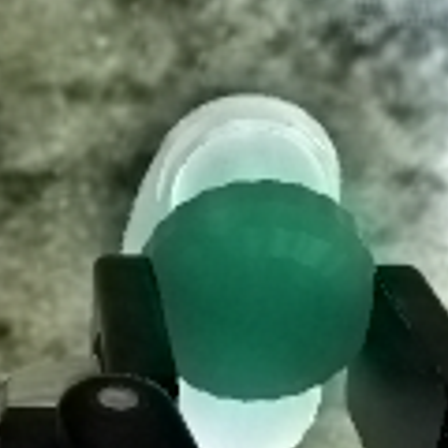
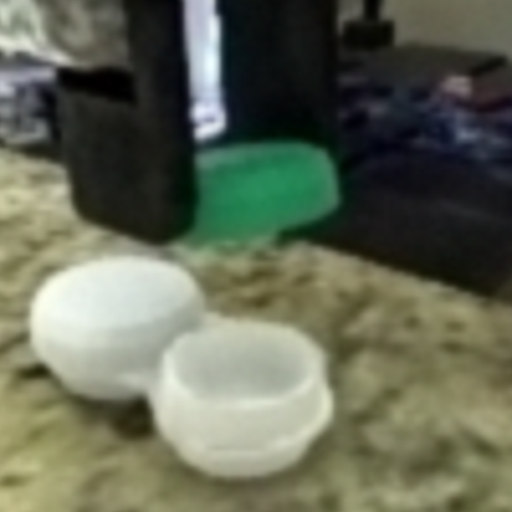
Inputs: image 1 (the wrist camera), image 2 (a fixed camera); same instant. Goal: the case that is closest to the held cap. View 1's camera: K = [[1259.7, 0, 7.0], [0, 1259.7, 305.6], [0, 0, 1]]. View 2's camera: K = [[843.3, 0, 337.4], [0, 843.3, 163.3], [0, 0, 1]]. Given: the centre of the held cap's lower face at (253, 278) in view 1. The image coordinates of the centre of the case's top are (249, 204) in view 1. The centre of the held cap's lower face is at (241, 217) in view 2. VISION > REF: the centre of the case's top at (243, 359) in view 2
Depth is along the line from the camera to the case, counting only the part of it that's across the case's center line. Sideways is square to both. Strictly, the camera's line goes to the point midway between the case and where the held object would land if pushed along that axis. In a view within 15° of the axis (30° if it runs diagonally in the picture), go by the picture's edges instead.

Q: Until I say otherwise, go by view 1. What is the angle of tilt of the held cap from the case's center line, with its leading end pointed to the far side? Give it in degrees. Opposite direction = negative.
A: -12
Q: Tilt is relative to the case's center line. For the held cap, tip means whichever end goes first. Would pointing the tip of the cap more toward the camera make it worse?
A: Yes
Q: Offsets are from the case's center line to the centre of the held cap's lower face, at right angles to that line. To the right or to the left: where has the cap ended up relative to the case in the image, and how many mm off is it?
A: To the left, 2.6 mm
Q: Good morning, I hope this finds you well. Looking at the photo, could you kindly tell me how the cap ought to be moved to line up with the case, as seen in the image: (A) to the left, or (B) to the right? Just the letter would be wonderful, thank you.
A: B
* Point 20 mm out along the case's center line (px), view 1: (265, 252)
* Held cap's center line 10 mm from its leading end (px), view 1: (259, 323)
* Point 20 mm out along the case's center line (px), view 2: (244, 247)
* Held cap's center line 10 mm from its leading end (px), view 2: (231, 156)
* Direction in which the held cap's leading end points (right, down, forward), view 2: [0.14, 0.98, 0.15]
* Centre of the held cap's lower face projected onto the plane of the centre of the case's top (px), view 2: (241, 349)
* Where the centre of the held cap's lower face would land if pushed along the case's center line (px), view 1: (235, 219)
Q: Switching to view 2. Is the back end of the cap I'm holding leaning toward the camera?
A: No.
